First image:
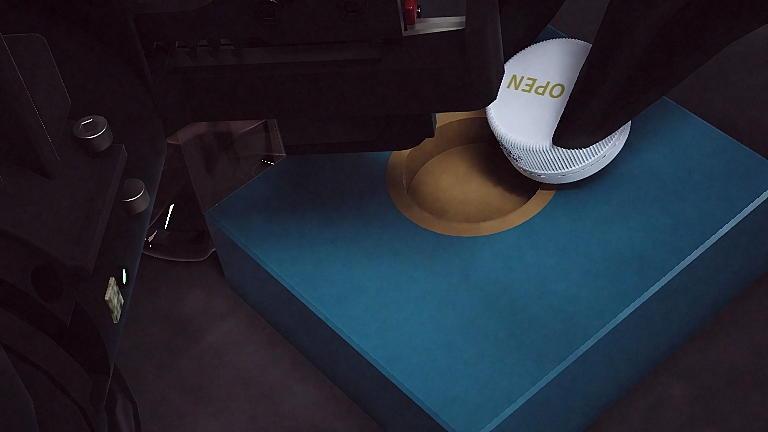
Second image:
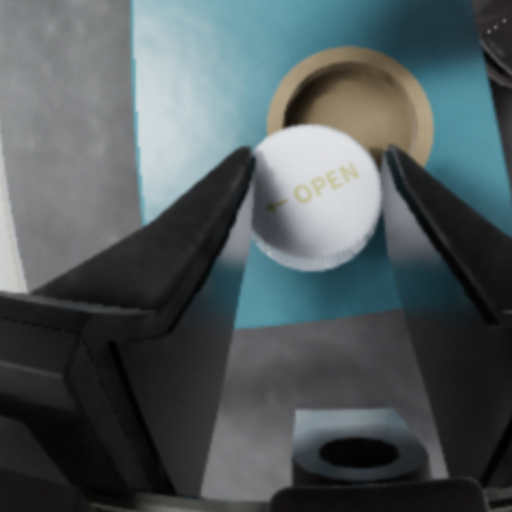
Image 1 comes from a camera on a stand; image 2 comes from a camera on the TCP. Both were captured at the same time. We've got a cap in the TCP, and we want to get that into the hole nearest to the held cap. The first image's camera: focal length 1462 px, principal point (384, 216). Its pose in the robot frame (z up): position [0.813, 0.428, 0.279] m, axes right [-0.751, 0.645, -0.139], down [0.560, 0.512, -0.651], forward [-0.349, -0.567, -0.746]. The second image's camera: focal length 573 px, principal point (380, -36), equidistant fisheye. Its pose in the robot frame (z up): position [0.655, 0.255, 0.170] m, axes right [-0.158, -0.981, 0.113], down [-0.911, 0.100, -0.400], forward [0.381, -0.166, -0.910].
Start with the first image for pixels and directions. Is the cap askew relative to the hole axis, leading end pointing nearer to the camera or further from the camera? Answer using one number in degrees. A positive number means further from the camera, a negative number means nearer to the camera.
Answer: 8
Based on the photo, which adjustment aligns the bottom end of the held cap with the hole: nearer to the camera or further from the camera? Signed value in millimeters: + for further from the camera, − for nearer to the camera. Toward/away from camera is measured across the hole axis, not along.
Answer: -2.3
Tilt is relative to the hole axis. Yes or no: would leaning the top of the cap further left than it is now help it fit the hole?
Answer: no
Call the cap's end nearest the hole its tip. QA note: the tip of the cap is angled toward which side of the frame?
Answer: Right
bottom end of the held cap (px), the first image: (567, 128)
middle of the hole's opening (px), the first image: (473, 168)
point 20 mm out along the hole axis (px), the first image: (465, 107)
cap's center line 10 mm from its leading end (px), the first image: (554, 103)
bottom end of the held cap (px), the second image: (310, 207)
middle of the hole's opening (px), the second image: (351, 126)
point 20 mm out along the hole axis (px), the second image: (357, 114)
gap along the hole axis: 7.8 mm
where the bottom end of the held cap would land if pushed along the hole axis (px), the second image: (310, 207)
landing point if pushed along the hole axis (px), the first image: (568, 151)
